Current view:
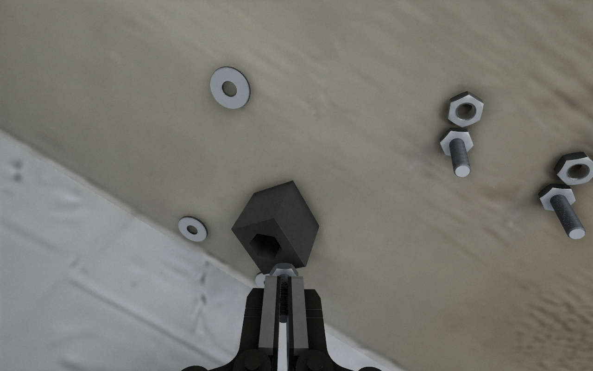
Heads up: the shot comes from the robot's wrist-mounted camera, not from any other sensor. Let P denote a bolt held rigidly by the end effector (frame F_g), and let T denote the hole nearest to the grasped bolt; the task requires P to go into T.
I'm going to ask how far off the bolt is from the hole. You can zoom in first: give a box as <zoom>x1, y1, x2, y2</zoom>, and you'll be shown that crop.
<zoom>210, 190, 350, 330</zoom>
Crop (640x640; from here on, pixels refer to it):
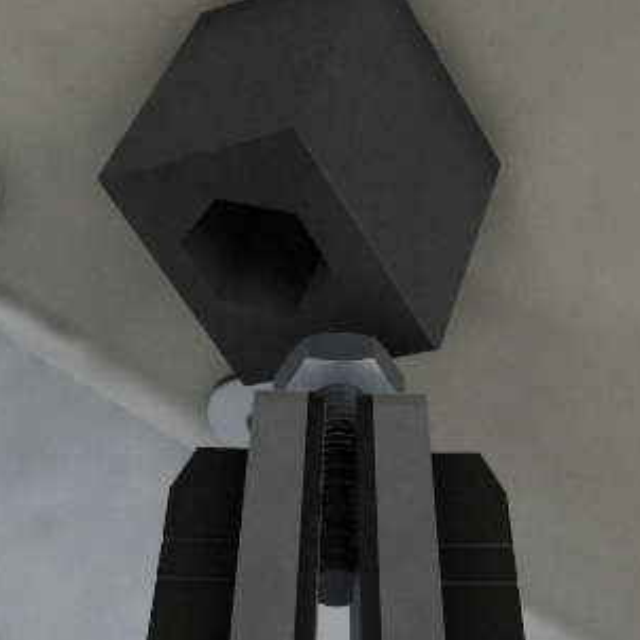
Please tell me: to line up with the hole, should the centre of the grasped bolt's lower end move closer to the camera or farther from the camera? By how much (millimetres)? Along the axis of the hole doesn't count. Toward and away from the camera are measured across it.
closer, 0.3 mm
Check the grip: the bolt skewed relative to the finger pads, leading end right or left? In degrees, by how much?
0°
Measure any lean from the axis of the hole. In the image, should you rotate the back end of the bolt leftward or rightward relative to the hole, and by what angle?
Leftward, 14°
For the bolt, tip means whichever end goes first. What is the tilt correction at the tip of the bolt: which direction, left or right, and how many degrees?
Right, 14°
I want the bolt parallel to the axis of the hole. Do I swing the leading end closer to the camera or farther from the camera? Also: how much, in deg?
closer, 9°
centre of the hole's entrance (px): (256, 257)
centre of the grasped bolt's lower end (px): (339, 374)
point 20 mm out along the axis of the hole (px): (189, 396)
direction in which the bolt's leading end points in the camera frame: [-0.02, -0.51, 0.86]
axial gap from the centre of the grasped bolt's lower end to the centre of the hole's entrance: 9.8 mm
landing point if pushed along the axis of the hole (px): (365, 308)
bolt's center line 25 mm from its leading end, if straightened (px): (260, 577)
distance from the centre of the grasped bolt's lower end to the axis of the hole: 12.9 mm
